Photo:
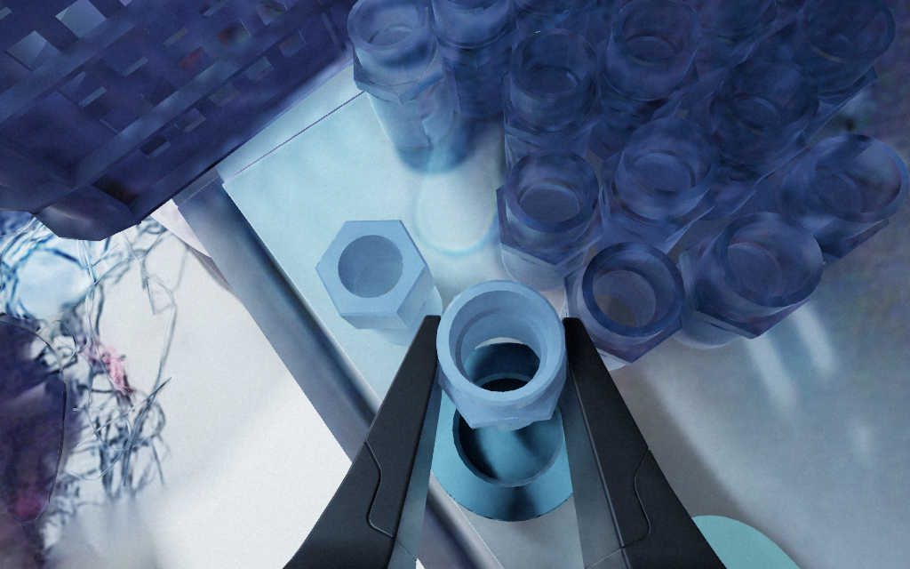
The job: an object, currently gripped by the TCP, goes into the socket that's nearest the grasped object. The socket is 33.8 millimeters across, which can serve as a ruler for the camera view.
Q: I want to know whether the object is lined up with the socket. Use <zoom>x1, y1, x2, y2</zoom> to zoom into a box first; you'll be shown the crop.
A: <zoom>360, 199, 730, 569</zoom>
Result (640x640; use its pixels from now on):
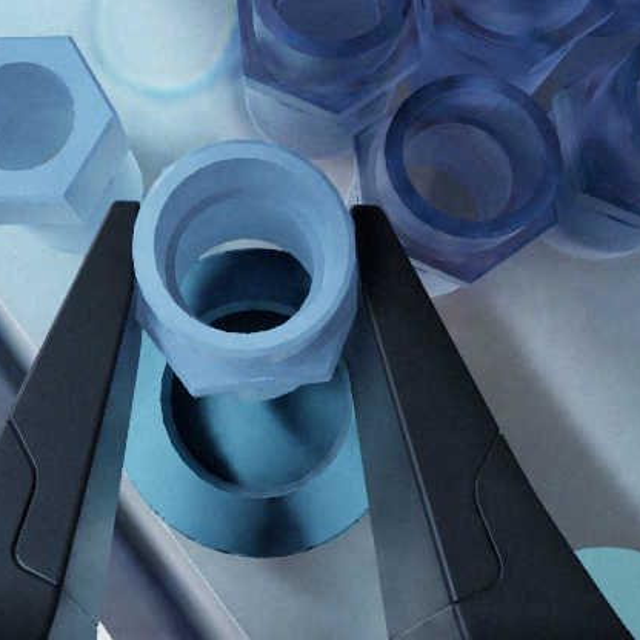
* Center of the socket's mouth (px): (255, 396)
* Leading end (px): (247, 309)
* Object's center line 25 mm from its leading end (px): (245, 285)
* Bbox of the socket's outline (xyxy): [161, 300, 352, 497]
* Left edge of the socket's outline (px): (159, 396)
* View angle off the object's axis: 8°
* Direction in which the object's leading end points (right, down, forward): [0.10, 0.30, 0.95]
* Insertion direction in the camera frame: [0.11, 0.26, 0.96]
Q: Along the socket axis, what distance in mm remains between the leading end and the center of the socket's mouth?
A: Hard to tell when looking along the axis: probably 0 to 13 mm. A look from the side would settle it.
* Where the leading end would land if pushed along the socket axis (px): (248, 313)
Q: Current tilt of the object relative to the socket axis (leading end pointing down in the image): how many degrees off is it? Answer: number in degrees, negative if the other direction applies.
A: 2
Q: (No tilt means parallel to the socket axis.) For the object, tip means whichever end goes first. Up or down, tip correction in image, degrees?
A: Up 2°
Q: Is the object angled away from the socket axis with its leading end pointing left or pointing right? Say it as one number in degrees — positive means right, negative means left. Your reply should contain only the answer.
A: -1
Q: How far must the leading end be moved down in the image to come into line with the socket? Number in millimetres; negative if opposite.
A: 14.5
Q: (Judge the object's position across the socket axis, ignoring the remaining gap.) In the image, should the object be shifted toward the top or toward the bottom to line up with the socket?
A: Toward the bottom
